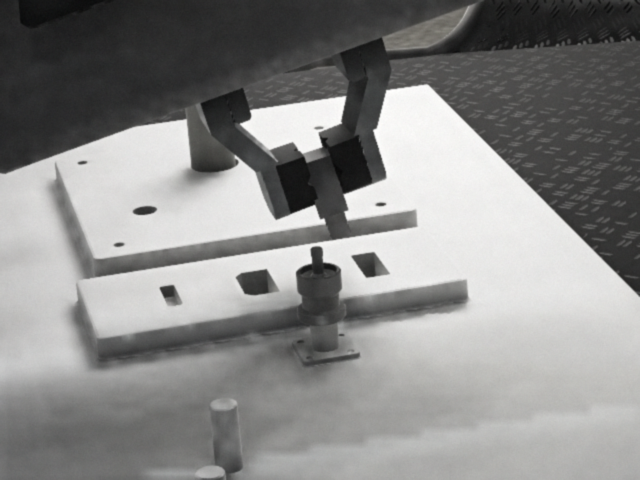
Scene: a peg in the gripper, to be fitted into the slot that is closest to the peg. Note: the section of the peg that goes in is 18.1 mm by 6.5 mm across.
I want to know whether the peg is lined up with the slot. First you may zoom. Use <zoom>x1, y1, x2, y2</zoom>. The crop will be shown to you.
<zoom>240, 130, 450, 340</zoom>
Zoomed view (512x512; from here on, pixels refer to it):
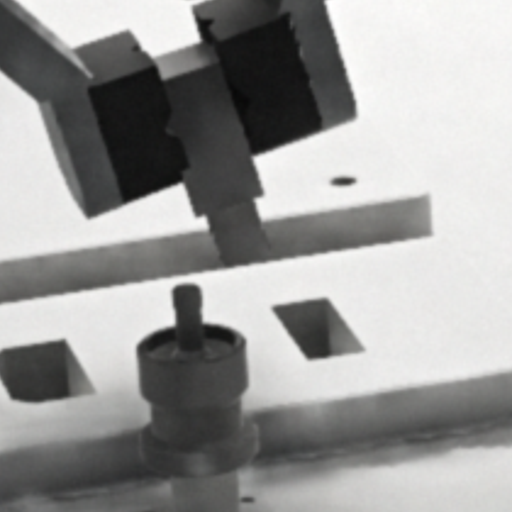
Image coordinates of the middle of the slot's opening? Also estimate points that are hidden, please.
(317, 327)
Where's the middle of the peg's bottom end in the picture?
(238, 238)
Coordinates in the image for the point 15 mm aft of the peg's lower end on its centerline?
(205, 135)
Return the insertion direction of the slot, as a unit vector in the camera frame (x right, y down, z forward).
[0.08, 0.93, 0.36]
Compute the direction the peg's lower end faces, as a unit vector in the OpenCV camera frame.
[0.29, 0.88, 0.37]
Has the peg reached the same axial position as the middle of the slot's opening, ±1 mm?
no
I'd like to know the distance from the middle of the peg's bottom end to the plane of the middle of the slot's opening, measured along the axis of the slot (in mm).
14.1
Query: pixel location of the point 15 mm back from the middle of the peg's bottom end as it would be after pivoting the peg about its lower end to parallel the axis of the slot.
(230, 129)
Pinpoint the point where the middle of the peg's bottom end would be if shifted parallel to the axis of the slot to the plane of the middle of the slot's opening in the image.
(246, 338)
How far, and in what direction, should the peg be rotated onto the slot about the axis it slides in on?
6.2 degrees counterclockwise
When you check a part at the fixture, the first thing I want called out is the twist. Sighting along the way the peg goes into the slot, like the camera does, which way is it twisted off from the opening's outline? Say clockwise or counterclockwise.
clockwise
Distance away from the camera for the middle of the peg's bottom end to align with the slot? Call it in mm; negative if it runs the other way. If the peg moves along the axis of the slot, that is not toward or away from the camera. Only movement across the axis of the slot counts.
1.8
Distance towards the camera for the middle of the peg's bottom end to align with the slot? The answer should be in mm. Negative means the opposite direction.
-1.8
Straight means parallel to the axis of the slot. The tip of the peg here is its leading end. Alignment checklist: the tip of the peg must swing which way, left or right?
left
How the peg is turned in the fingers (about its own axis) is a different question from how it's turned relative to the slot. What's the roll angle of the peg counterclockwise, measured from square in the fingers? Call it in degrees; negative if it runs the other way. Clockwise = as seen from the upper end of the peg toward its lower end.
-5.9
